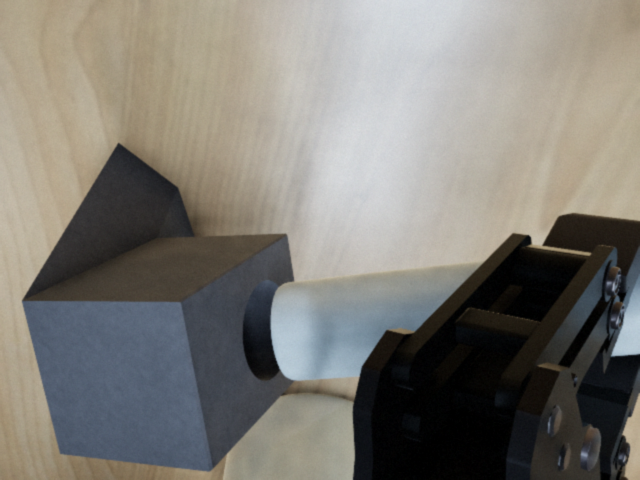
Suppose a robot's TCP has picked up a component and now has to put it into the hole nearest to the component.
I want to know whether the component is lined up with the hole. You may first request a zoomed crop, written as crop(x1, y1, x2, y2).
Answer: crop(180, 180, 480, 480)
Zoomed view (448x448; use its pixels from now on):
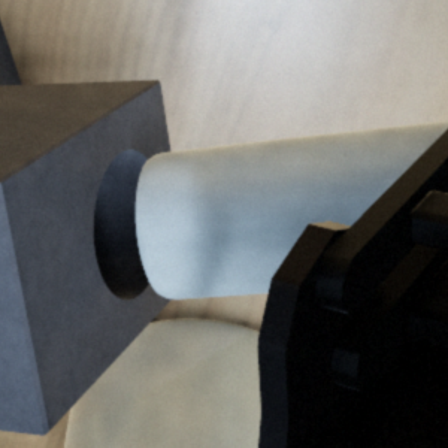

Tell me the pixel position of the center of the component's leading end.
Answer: [158, 226]

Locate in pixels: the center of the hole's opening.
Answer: [131, 224]

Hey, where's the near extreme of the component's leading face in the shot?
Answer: [132, 224]

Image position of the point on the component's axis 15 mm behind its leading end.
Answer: [244, 218]

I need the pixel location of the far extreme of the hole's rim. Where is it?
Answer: [164, 225]

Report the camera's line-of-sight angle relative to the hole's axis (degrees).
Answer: 62

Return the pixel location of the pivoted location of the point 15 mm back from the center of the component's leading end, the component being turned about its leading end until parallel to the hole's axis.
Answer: [241, 228]

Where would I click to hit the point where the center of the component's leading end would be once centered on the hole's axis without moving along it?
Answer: [180, 225]

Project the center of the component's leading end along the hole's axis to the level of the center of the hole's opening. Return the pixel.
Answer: [107, 225]

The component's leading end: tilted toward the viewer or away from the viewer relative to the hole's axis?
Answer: Toward

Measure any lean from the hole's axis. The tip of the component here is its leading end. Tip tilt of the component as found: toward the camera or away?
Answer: As found, the tip is tilted 7° toward the camera.

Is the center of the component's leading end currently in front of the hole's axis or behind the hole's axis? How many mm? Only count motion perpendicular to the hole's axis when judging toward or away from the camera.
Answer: 8 mm in front

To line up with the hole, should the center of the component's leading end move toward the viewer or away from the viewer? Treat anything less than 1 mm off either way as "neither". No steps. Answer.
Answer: Away

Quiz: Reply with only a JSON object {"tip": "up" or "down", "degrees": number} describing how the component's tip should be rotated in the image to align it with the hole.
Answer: {"tip": "up", "degrees": 6}

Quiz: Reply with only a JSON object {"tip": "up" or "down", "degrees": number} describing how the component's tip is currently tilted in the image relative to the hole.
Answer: {"tip": "down", "degrees": 6}
